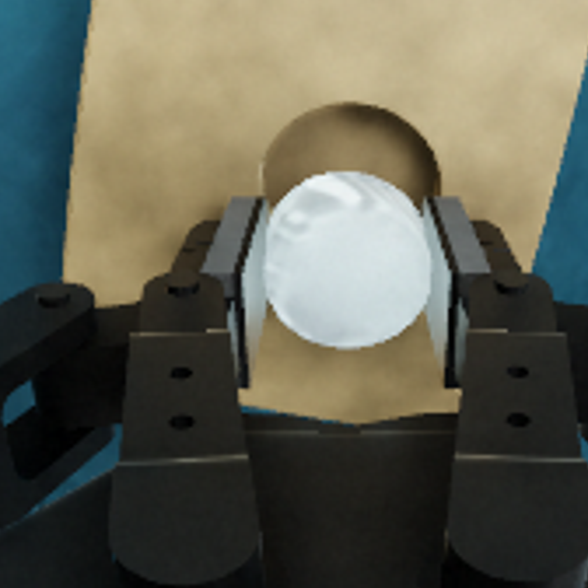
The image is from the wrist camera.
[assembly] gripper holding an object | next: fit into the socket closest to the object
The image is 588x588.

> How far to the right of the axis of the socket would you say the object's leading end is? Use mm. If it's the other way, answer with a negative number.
-0.9
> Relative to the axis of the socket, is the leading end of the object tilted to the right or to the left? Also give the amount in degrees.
0.4° right
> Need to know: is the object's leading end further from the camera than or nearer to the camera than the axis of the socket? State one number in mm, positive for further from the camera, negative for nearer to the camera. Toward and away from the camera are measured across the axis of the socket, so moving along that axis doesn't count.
10.4
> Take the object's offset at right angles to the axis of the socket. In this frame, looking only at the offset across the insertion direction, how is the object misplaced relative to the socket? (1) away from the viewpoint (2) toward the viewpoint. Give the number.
1
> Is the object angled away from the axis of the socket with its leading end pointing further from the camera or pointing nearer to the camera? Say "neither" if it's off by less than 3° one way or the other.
neither
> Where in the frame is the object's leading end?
[346, 244]
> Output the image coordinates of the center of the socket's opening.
[349, 191]
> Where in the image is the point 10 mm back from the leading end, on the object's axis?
[345, 265]
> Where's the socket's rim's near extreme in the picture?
[349, 101]
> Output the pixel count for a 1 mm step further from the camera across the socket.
4.6
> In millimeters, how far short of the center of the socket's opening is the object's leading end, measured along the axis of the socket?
3.2 mm
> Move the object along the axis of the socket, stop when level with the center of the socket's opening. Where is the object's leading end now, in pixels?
[346, 238]
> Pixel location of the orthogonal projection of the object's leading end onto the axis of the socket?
[349, 197]
